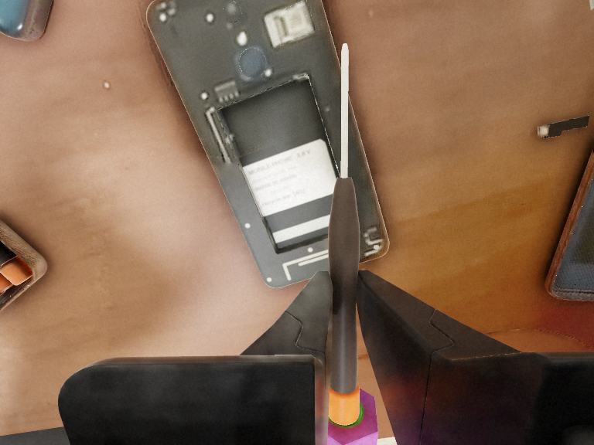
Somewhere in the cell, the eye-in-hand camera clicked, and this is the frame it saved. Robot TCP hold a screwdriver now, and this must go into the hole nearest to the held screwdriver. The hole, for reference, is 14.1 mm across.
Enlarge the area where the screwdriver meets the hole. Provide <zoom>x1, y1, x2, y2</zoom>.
<zoom>310, 255, 500, 445</zoom>
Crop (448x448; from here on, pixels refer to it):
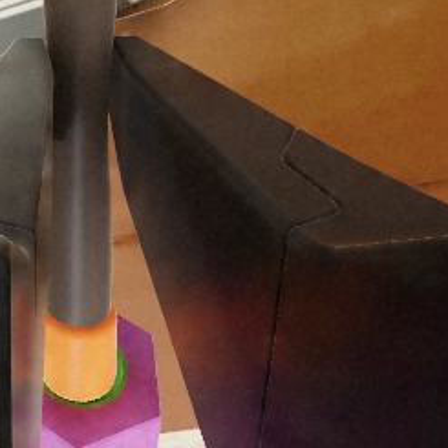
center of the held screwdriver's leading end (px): (77, 375)
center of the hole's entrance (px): (77, 361)
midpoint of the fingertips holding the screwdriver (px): (67, 72)
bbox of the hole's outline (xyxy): [32, 323, 123, 403]
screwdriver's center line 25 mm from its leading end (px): (78, 228)
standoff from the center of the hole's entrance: 2.1 mm
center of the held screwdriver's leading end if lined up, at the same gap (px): (78, 351)
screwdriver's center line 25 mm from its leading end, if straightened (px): (91, 245)
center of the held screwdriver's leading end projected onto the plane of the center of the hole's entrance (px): (76, 385)

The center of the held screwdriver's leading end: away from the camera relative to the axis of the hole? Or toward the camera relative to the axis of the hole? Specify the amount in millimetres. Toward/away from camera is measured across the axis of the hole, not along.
toward, 4.1 mm

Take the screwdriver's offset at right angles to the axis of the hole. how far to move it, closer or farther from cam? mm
farther, 4.1 mm

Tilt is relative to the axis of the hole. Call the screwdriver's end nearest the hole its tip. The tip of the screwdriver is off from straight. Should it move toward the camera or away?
away

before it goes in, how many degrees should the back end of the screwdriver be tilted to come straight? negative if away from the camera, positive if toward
+7°

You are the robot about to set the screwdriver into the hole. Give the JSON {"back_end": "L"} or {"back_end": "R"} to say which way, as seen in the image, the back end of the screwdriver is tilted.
{"back_end": "L"}
